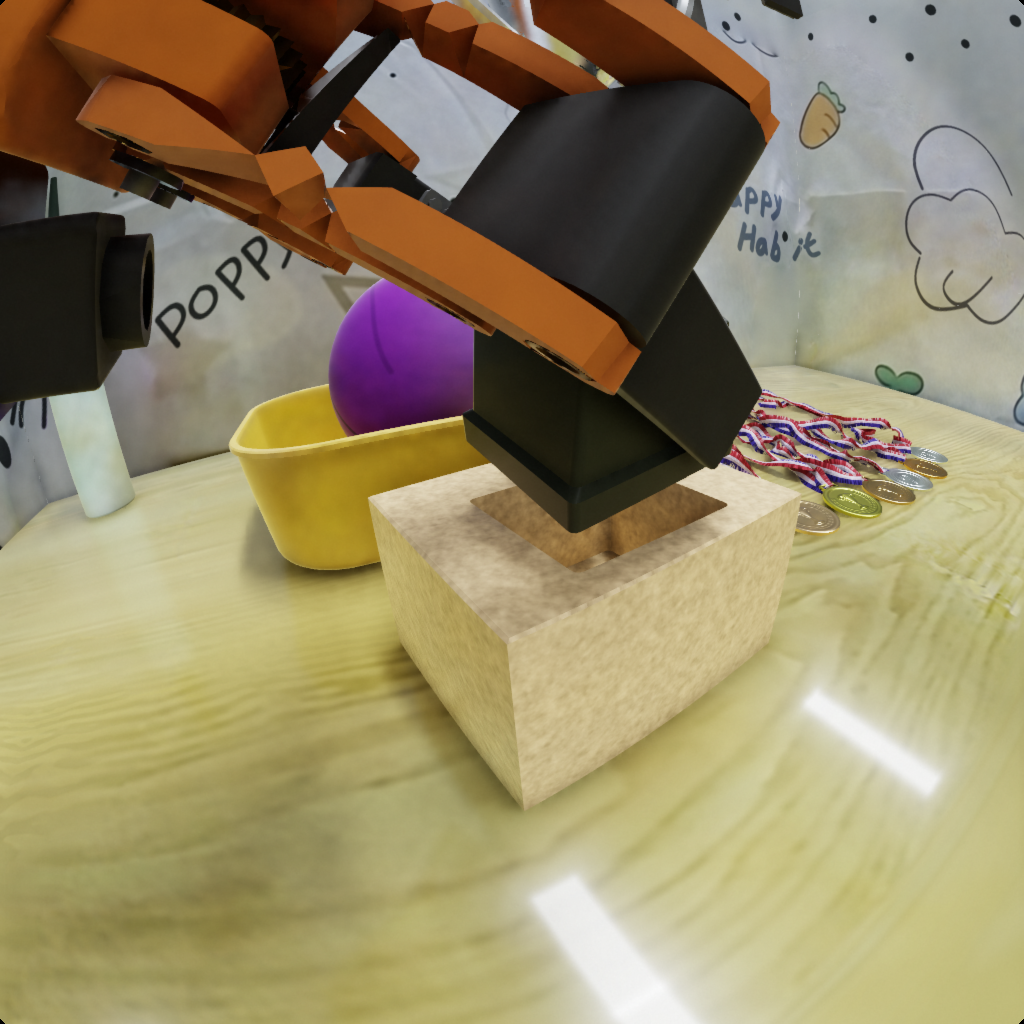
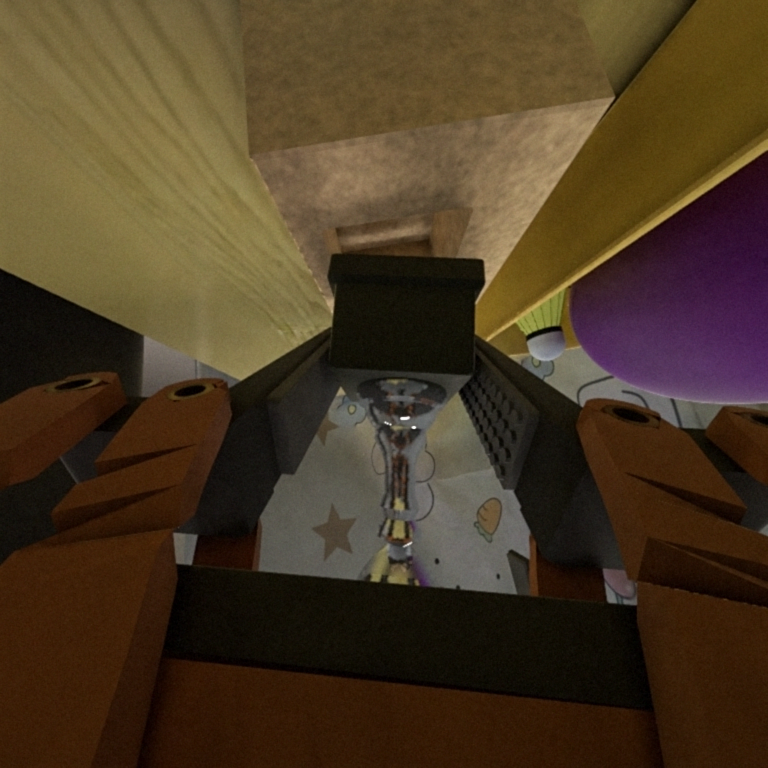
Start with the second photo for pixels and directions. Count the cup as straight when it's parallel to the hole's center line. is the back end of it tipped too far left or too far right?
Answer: left
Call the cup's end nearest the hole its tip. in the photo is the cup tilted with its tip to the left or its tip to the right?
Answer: right
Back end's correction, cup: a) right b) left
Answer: a
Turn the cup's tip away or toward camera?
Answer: toward
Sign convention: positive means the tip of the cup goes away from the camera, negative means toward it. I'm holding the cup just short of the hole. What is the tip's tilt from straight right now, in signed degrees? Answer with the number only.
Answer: 9
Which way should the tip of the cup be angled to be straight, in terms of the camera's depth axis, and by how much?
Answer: Toward the camera, 9°
